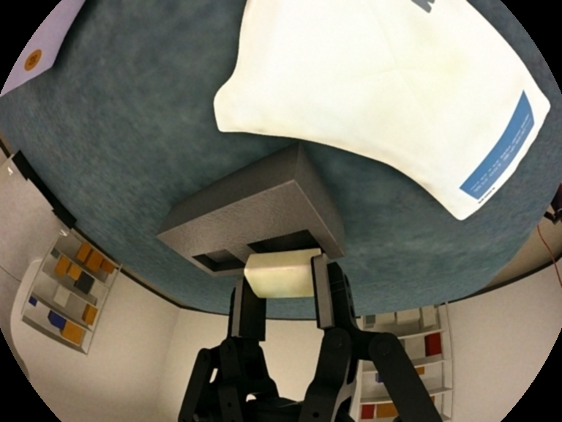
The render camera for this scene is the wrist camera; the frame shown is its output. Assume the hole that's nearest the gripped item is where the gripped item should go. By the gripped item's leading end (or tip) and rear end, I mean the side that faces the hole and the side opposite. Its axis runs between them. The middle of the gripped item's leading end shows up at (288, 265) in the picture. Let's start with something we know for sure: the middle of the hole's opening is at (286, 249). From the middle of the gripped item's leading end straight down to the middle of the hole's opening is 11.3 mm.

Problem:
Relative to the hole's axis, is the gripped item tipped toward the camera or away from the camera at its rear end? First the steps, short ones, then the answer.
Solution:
If it were straight, the gripped item would be seen about 63° from end-on
It's seen about 46° from end-on
Its rear end leans 63 - 46 = 17° toward the camera, so its leading end points away from the camera
Answer: toward
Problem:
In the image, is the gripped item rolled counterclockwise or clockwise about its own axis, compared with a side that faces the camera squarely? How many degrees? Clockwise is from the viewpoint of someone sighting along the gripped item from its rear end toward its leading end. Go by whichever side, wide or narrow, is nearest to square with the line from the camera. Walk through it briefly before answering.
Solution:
Across its leading end, its midline runs from (257, 267) to (322, 262)
Square to the camera, that would run from (255, 259) to (322, 270)
So it's rolled about 20° counterclockwise
Answer: counterclockwise, 20 deg
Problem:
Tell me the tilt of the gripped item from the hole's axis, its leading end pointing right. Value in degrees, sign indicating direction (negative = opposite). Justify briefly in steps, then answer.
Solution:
Leading end at (288, 265)
10 mm back along its center line: (286, 277)
If it were straight, that would be at (286, 280)
The difference has a component of 0.7 px left
At about 1.76 px/mm, that's 0.7 / 1.76 = 0.4 mm
Its rear end leans asin(0.4 / 10) = 2° that way, so its leading end points right
Answer: 2
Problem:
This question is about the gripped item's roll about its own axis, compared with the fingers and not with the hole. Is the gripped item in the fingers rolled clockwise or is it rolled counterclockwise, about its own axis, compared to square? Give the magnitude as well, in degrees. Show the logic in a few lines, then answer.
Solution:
Across its leading end, its midline runs from (257, 267) to (322, 262)
Square in the fingers, that would run from (260, 272) to (320, 255)
So it's rolled about 15° clockwise
Answer: clockwise, 15 deg
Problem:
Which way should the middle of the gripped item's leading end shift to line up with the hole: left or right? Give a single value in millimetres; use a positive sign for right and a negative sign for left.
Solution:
-2.9
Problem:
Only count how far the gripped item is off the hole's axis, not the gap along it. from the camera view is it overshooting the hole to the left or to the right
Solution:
to the right
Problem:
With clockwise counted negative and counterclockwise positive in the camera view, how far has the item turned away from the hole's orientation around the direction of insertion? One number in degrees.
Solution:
-15°
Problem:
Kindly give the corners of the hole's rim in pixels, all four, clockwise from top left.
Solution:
(246, 244), (307, 229), (326, 253), (270, 263)
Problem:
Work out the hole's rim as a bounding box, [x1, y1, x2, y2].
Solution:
[246, 229, 326, 263]
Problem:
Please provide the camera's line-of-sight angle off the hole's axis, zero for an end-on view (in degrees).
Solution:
59 deg
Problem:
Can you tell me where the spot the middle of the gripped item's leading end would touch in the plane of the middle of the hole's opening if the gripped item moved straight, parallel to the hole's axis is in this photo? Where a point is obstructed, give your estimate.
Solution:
(290, 249)
